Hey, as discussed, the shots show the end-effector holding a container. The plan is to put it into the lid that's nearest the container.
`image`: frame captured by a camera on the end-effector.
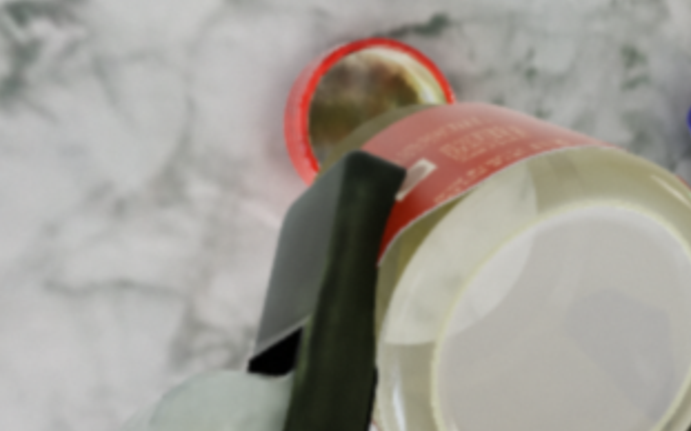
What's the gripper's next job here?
Swing the container's tail end 12° toward the top of the picture and 6° further from the camera, pivoting on its leading end. Shift the container 19.7 mm toward the top of the picture and 24.4 mm further from the camera. Then guide it straight in.
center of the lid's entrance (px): [385, 126]
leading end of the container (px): [425, 228]
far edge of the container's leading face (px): [535, 229]
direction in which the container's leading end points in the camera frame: [-0.43, -0.29, 0.86]
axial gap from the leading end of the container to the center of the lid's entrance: 70.5 mm
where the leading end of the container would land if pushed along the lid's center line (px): [289, 206]
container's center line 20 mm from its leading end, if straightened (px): [491, 239]
